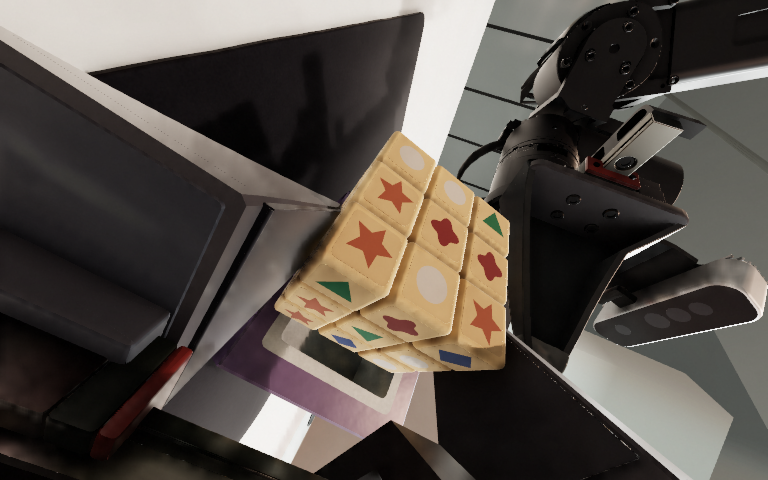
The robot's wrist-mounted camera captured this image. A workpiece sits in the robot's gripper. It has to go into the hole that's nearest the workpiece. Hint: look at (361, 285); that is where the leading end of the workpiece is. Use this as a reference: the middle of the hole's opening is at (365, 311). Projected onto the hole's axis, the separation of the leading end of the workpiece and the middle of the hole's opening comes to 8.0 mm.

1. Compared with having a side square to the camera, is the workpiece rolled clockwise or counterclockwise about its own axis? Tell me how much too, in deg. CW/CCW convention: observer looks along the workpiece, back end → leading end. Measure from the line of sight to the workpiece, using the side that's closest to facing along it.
counterclockwise, 29 degrees
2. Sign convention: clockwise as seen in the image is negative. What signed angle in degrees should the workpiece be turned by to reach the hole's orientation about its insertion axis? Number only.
-2
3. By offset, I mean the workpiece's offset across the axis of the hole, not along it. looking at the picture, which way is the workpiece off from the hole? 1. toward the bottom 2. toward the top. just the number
2
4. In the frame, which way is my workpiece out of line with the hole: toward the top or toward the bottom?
top
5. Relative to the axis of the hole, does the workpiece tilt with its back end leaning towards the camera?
yes
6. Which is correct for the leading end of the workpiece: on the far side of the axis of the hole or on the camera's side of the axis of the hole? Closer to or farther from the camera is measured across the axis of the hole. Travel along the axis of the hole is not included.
camera's side
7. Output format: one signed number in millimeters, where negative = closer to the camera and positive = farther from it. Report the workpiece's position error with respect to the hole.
-4.8
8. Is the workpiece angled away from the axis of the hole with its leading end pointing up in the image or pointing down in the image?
down
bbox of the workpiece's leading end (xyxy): [272, 211, 422, 373]
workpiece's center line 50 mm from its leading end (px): (428, 242)
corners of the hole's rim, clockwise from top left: (348, 231), (423, 293), (384, 401), (278, 338)
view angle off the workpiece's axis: 30 degrees
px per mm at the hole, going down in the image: 2.1
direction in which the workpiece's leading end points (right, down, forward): [-0.50, 0.41, 0.76]
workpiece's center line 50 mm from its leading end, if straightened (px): (441, 265)
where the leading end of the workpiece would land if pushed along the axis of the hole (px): (353, 287)
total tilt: 10 degrees
